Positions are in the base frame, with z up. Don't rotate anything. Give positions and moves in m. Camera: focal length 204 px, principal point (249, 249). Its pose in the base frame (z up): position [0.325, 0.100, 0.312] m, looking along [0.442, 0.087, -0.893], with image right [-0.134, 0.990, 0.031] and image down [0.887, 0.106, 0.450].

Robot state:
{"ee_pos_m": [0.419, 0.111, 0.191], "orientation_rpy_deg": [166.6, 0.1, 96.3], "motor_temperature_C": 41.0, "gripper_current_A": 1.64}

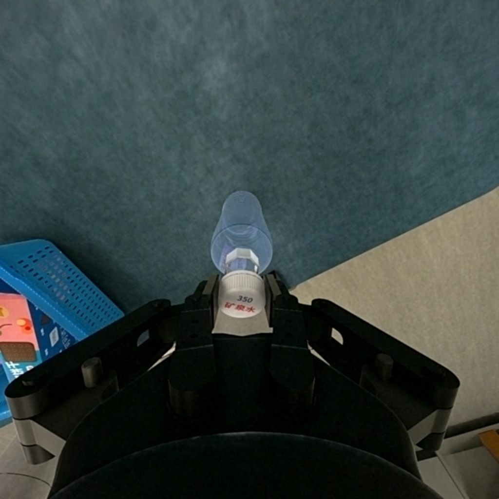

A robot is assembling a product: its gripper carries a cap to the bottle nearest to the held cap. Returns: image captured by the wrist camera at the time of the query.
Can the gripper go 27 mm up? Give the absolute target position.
[0.419, 0.111, 0.218]
